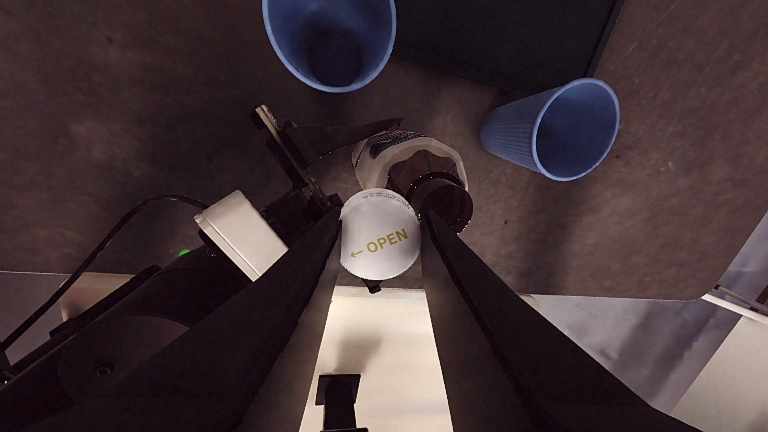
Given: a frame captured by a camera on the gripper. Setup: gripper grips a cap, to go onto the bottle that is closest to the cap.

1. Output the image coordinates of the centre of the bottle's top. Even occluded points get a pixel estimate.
[446, 212]

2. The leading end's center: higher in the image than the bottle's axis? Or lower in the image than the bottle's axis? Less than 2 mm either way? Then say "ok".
ok

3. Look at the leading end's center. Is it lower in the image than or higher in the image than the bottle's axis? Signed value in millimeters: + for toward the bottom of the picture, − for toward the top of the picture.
+1

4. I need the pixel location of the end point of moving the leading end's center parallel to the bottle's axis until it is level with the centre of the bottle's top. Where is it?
[375, 220]

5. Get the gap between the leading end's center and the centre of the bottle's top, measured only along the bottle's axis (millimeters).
6 mm

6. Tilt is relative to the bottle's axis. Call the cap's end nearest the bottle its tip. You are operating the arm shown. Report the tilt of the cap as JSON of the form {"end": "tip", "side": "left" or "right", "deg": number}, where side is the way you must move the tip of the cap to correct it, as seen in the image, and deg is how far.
{"end": "tip", "side": "left", "deg": 7.7}

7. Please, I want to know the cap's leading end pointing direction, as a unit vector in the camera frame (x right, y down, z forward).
[-0.03, -0.36, 0.93]

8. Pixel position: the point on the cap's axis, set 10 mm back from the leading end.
[377, 237]
